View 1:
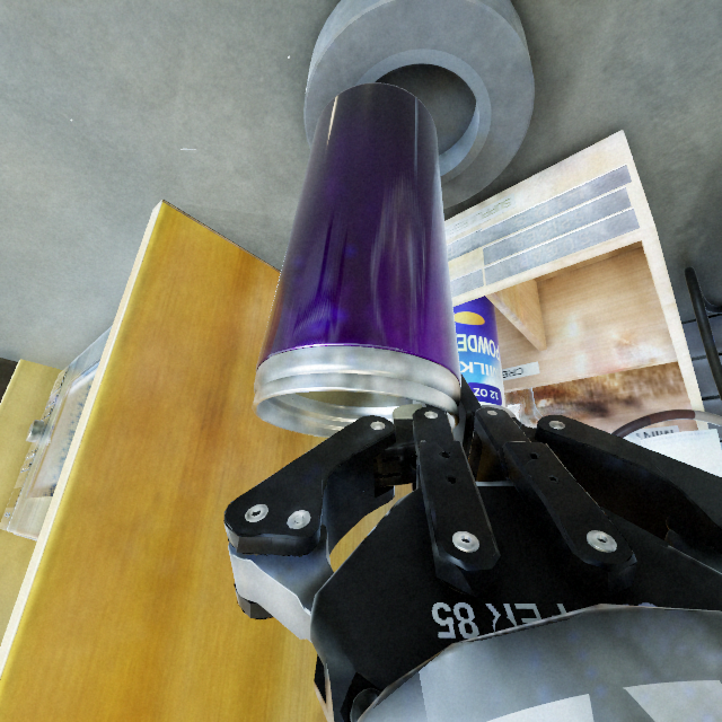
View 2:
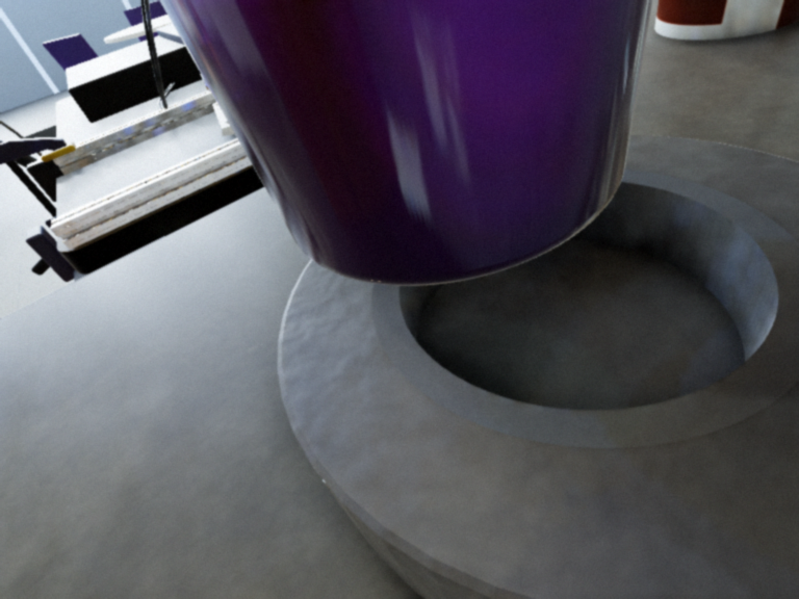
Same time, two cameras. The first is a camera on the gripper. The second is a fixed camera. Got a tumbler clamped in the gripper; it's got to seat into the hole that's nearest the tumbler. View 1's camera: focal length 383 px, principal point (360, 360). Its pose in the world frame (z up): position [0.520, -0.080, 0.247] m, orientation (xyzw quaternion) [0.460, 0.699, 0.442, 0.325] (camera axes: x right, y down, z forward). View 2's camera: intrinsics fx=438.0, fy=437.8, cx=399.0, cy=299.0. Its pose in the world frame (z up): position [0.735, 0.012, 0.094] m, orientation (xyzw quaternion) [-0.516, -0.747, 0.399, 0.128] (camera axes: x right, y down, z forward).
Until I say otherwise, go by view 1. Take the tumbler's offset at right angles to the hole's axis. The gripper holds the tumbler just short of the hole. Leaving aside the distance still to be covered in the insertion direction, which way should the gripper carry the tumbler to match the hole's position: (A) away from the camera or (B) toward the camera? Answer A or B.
A
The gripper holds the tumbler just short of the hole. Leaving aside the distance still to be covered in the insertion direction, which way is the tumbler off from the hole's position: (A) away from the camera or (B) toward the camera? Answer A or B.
B
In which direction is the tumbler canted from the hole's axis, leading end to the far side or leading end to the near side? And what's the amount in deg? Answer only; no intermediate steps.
near side, 1°
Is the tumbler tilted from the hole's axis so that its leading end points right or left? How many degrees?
right, 1°
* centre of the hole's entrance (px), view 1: (414, 132)
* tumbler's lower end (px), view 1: (375, 143)
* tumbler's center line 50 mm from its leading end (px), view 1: (370, 211)
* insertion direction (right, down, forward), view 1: [0.05, -0.92, 0.40]
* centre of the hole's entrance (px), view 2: (563, 264)
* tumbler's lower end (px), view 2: (446, 185)
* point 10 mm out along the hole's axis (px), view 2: (564, 226)
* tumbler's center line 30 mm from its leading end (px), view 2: (416, 28)
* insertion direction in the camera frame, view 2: [0.22, 0.73, 0.65]
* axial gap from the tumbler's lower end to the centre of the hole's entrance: 20 mm
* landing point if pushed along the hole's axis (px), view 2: (458, 258)
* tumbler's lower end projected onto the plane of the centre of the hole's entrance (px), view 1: (376, 119)
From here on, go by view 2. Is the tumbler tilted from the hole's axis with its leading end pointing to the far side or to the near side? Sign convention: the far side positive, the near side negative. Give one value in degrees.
+1
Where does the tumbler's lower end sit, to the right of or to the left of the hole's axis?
left
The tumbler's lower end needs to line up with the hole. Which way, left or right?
right
